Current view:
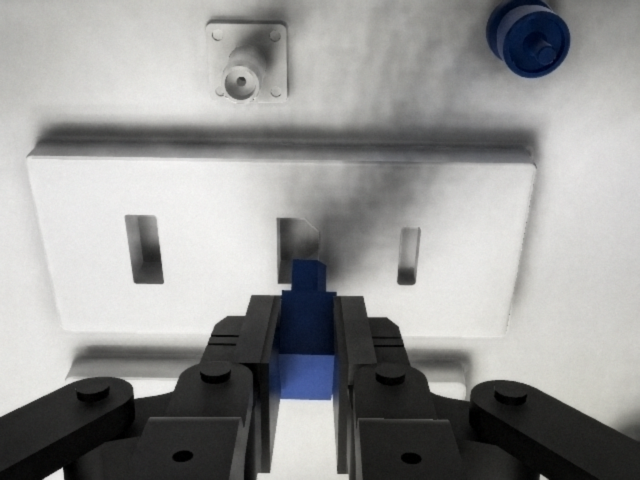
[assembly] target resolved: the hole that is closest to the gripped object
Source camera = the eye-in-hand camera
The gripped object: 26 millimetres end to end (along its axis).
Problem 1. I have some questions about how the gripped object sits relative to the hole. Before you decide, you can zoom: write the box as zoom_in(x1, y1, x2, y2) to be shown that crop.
zoom_in(180, 210, 430, 460)
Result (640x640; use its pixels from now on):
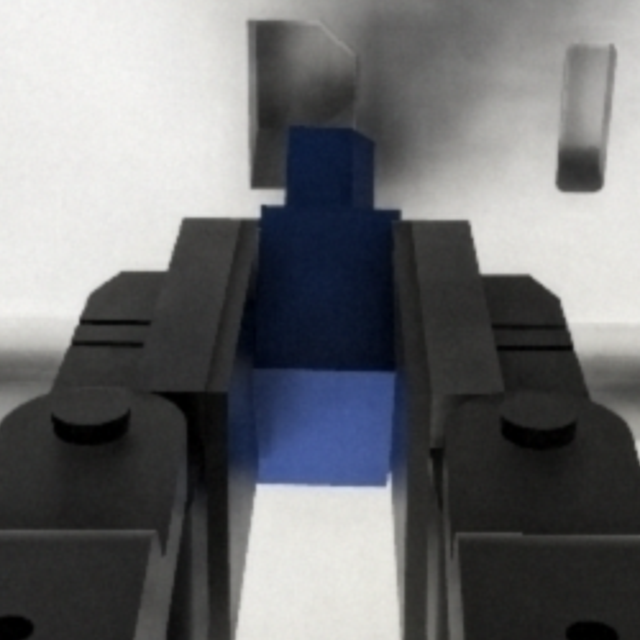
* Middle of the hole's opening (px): [302, 107]
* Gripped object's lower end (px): [328, 179]
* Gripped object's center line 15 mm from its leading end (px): [325, 317]
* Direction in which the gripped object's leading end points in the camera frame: [0.01, -0.78, 0.63]
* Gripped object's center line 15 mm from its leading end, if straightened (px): [325, 274]
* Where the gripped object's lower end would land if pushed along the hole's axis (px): [329, 155]
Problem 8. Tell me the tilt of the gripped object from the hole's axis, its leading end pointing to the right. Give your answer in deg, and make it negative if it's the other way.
-1
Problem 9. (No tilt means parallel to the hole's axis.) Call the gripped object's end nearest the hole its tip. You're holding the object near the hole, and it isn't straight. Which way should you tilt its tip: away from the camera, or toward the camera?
away
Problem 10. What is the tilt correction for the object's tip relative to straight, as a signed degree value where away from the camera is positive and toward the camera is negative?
+21°
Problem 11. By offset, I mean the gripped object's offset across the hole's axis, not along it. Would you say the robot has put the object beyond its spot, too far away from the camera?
Yes
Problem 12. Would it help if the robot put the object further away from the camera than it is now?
No
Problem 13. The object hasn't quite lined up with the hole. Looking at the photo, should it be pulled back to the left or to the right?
It should be pulled back to the left.
